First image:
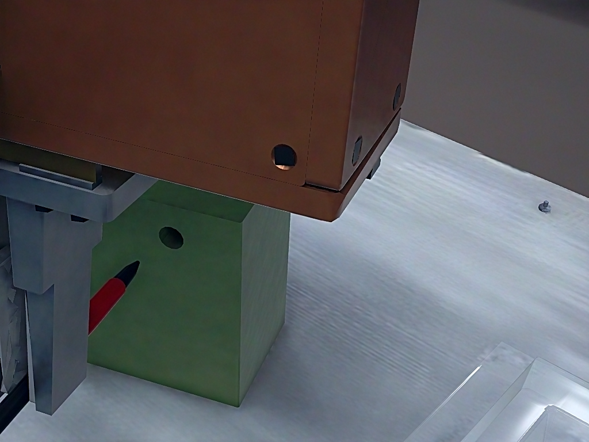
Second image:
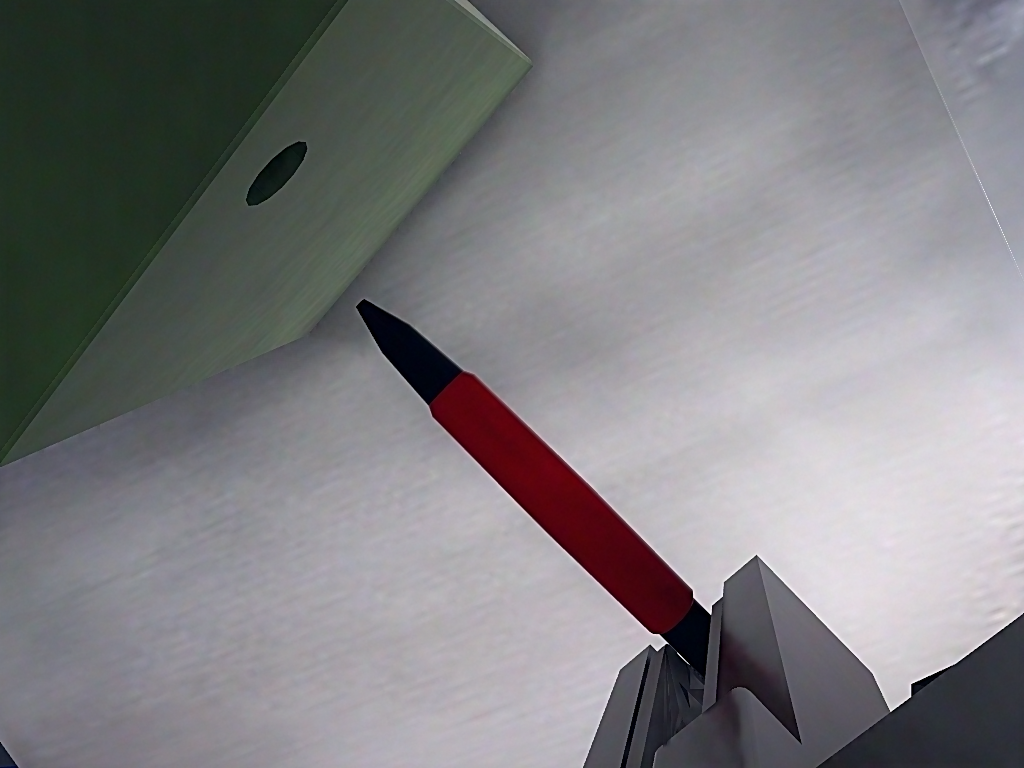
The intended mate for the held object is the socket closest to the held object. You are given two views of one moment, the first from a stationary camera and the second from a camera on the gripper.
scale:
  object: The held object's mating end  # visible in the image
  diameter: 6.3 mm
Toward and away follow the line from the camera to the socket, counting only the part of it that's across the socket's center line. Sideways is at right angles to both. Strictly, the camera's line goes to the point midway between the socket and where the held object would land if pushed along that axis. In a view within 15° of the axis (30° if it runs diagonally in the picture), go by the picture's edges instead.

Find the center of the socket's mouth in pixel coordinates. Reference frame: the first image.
(171, 237)

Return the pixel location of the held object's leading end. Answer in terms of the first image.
(138, 262)

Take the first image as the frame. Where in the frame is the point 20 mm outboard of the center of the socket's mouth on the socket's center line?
(141, 276)

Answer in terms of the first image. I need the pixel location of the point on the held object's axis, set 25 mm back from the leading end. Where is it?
(94, 311)

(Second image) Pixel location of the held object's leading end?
(360, 303)

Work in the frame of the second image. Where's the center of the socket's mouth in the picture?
(277, 174)

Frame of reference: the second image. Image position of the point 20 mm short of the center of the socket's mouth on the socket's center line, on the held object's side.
(427, 314)

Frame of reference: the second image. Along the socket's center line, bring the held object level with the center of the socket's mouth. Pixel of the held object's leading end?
(254, 204)

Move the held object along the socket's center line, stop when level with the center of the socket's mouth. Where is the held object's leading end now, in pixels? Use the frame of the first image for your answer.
(159, 235)

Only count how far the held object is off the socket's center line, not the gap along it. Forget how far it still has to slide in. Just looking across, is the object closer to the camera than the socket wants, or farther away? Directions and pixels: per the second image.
farther away

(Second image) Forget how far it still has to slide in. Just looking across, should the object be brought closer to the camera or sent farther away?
closer

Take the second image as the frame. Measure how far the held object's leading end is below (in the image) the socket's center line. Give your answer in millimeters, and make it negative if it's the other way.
3.7

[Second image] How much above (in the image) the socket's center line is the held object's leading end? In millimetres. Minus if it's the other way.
-3.7

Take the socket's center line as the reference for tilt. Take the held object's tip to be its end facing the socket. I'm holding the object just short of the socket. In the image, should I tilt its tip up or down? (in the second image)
Down

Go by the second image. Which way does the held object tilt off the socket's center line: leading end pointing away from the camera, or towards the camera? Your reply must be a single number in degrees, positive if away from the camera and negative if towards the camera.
1

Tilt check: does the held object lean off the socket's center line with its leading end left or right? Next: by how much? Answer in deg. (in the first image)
2° right
